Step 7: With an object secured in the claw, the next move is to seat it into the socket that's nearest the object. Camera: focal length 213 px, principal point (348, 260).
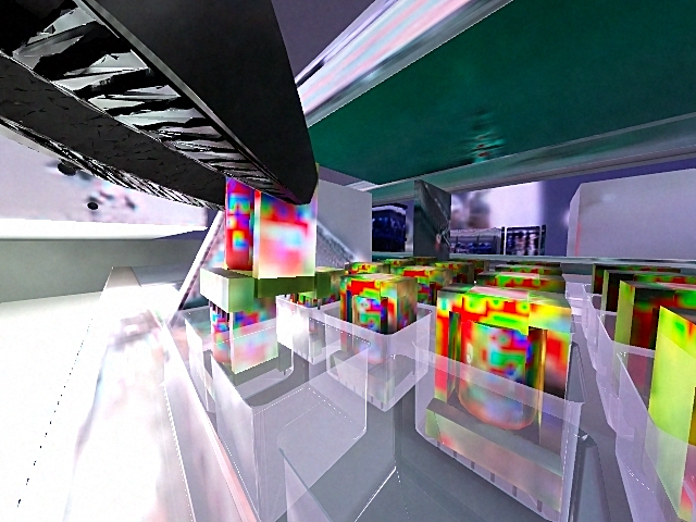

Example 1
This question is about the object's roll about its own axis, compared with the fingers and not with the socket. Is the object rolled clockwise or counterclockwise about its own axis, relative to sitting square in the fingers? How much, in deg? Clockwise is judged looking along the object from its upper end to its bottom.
1° clockwise

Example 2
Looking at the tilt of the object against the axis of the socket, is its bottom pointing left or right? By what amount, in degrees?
4° left

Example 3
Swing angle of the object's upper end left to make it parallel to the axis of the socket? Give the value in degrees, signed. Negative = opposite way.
4

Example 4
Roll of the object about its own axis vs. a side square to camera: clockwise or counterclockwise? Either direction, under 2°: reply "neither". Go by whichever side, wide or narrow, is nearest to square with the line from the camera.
counterclockwise

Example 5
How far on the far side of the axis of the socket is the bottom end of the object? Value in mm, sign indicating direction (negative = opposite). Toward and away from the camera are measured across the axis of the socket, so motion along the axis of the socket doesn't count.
11.2

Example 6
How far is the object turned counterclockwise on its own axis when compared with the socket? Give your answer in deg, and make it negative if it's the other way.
0

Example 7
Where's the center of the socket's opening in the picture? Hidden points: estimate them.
(290, 344)

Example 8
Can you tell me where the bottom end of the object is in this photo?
(265, 308)

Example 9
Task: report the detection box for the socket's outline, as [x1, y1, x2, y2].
[205, 315, 374, 411]

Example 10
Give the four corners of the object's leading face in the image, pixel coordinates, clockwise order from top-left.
(208, 307), (285, 297), (320, 309), (231, 327)

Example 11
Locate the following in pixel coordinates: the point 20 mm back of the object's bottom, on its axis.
(267, 254)

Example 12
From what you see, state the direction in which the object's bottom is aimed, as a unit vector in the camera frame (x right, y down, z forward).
[-0.05, 1.00, 0.04]

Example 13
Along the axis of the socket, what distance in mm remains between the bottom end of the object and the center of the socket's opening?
10.2 mm

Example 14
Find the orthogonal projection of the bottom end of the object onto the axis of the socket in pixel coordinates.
(289, 315)

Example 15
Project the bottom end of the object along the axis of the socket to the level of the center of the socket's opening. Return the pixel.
(266, 334)

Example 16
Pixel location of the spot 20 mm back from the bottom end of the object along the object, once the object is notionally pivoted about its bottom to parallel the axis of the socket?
(263, 254)
